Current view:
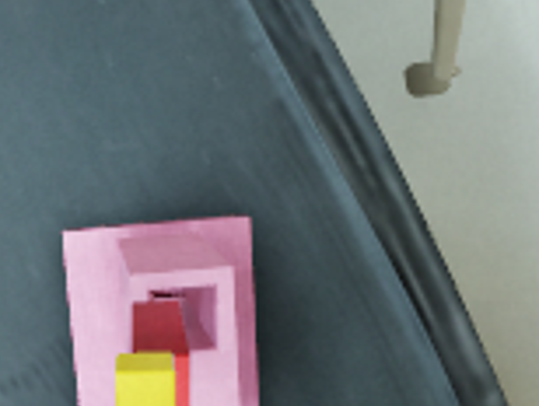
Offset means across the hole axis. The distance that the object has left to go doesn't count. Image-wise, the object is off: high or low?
High
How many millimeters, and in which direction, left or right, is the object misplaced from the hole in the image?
10.8 mm, left
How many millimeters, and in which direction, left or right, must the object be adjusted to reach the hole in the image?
10.8 mm, right
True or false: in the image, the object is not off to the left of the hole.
False
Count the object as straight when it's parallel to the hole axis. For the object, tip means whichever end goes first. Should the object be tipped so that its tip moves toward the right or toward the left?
Its tip should move toward the left.
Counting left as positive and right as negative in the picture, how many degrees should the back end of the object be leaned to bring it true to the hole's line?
-4°
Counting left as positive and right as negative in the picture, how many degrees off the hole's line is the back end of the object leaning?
4°
